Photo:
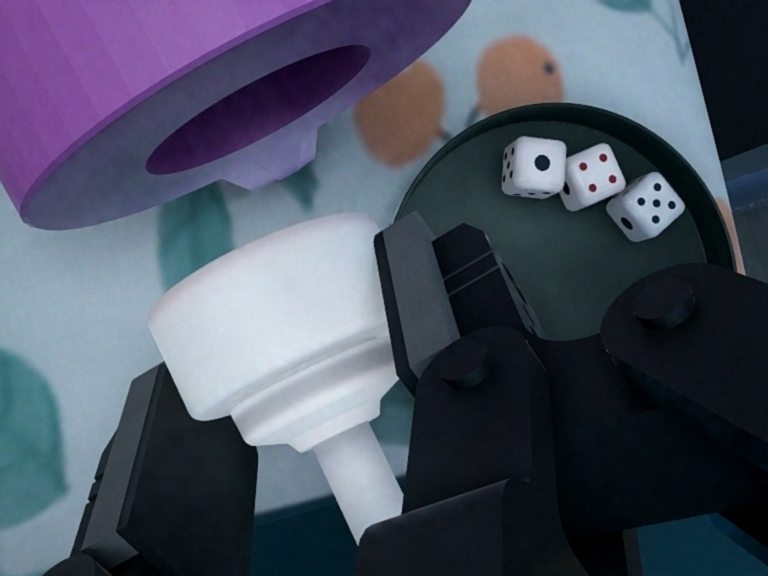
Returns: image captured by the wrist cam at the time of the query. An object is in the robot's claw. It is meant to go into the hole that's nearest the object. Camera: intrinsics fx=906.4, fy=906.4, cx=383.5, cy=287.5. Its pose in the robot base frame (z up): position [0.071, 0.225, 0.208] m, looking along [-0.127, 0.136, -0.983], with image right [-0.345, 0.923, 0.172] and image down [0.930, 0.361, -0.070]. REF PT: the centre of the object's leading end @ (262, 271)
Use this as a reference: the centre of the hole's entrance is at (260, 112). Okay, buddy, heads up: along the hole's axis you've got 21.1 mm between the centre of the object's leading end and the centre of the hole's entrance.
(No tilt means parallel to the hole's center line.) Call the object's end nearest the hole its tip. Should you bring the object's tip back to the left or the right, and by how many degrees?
The left, 3°
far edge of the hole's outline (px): (267, 135)
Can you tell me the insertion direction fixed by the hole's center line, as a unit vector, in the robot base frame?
[-0.65, -0.76, 0.00]
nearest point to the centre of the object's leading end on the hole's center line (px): (328, 237)
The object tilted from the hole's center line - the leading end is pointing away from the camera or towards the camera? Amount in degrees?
away, 11°
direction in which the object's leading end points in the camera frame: [-0.44, -0.88, 0.16]
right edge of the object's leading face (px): (373, 217)
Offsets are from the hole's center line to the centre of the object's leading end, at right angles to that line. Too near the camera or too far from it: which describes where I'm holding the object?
Too near the camera.
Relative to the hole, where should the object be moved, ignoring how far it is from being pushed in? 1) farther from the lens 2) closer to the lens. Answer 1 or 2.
1
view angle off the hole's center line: 78°
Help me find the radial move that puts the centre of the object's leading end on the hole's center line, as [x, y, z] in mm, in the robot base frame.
[-8.6, 7.3, -3.5]
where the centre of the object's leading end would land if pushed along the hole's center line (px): (191, 141)
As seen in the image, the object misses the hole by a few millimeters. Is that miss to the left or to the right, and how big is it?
To the left, 10.8 mm
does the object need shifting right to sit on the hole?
yes
